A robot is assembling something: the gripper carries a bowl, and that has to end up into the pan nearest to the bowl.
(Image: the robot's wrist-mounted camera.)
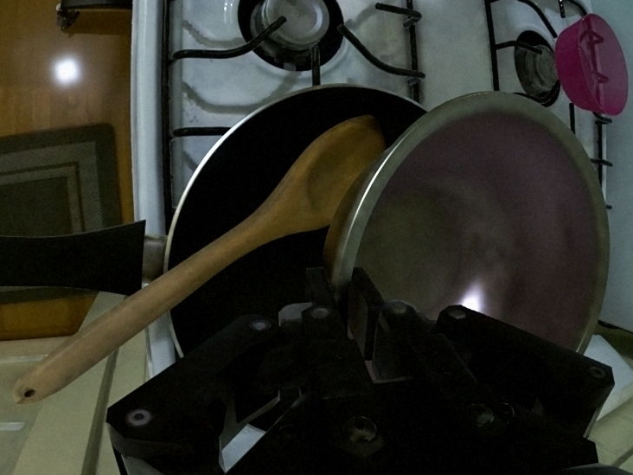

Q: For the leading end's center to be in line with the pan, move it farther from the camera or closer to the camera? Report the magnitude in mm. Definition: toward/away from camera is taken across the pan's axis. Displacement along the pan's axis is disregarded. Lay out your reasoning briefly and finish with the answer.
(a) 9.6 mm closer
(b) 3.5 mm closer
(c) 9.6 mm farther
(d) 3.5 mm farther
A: Leading end at [410, 258], pan at [361, 277]
Gap along the axis ≈ 33.6 mm
Pushed straight in, it lands at [384, 249]
Its miss has a component of 11.6 px farther from the camera
Scale that way ≈ 1.21 px/mm
Offset = 11.6 / 1.21 = 9.6 mm
So: a

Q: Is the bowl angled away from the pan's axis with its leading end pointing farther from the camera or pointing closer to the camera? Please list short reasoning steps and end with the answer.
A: Leading end at [410, 258]
50 mm back along its center line: [458, 274]
If it were straight, that would be at [461, 275]
The difference has a component of 3.5 px closer to the camera
At about 1.33 px/mm, that's 3.5 / 1.33 = 2.6 mm
Its rear end leans asin(2.6 / 50) = 3° that way, so its leading end points farther from the camera
So: Farther
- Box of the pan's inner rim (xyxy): [170, 87, 494, 438]
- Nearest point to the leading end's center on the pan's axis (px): [385, 289]
